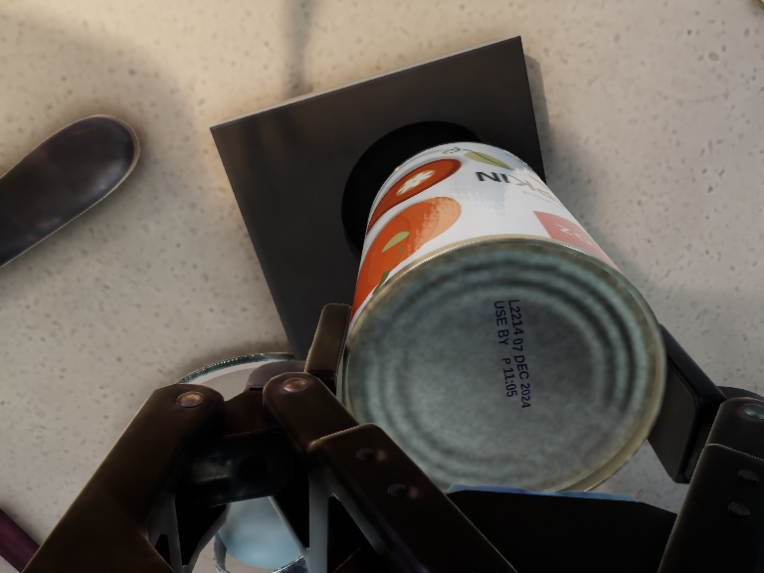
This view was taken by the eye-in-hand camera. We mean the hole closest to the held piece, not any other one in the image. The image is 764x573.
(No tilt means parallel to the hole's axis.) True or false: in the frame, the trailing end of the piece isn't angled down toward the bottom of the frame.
False
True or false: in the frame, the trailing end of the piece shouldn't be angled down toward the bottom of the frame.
True
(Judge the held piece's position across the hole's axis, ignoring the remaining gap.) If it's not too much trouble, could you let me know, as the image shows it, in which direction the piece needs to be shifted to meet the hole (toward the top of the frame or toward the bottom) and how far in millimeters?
Toward the top of the frame, 4.6 mm
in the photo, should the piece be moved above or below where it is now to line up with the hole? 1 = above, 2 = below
1
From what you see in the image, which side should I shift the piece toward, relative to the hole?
The left
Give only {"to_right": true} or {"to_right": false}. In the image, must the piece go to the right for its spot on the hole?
{"to_right": false}
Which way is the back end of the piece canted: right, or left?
It's canted left.
